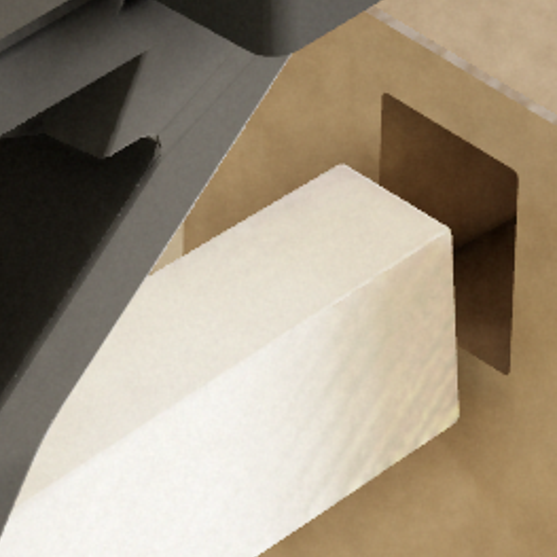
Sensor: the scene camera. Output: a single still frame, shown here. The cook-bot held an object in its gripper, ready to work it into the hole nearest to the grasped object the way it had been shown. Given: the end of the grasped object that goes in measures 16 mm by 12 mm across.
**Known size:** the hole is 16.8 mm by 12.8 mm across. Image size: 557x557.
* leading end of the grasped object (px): (405, 288)
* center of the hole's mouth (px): (446, 234)
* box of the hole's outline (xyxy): [375, 90, 518, 377]
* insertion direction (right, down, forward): [0.70, -0.39, 0.60]
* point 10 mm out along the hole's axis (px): (338, 294)
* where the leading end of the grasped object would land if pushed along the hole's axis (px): (421, 280)
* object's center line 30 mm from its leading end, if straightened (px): (74, 473)
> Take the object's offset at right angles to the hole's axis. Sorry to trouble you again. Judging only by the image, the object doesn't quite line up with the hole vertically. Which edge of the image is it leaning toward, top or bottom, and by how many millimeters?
Bottom, 2 mm
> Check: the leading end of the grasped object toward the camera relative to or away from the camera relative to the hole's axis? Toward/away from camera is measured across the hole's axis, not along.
away
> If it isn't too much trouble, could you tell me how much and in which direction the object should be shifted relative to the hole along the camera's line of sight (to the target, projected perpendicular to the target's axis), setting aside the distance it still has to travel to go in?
5 mm toward the camera
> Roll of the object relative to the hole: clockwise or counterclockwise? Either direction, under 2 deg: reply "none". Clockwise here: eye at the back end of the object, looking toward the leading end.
counterclockwise
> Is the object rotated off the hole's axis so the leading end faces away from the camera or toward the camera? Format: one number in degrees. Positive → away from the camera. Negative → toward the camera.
-1
